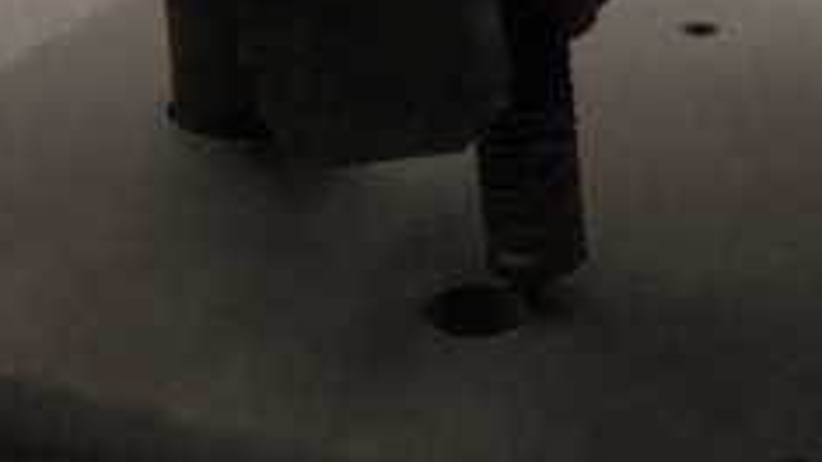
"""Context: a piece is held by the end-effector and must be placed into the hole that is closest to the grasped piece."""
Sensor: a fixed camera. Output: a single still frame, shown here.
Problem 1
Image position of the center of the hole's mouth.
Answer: [475, 309]
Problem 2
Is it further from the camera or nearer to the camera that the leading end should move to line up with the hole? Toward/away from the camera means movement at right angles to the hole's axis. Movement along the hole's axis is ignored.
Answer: Nearer
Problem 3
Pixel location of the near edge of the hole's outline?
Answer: [474, 335]
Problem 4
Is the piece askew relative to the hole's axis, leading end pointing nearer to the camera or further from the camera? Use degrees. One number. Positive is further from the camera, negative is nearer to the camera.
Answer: -2
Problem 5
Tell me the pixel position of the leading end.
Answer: [537, 261]
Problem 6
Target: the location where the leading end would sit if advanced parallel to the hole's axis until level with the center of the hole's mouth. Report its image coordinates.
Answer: [537, 293]
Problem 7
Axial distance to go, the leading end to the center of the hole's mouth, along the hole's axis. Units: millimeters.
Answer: 3 mm
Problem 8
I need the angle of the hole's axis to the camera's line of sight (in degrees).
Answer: 61
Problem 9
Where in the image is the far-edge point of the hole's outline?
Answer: [476, 284]
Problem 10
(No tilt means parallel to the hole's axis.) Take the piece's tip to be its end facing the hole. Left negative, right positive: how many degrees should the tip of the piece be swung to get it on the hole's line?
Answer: -6°
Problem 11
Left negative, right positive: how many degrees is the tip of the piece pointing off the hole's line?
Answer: 6°
